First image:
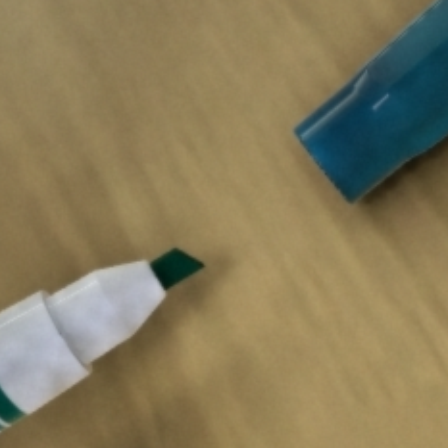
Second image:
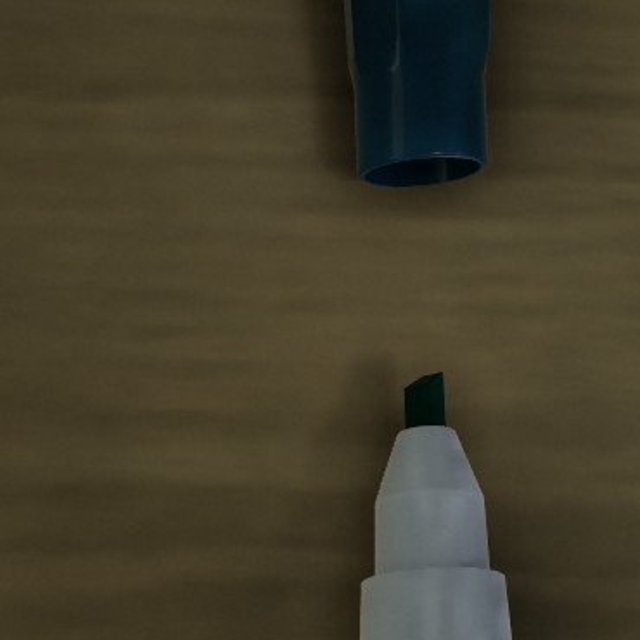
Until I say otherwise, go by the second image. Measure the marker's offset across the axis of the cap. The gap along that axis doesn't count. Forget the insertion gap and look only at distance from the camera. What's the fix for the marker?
Move it away from the camera.
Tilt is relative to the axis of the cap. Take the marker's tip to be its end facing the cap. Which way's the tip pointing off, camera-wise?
Away from the camera.
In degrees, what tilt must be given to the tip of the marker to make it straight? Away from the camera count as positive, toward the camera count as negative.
-12°
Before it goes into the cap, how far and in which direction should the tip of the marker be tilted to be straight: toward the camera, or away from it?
12° toward the camera
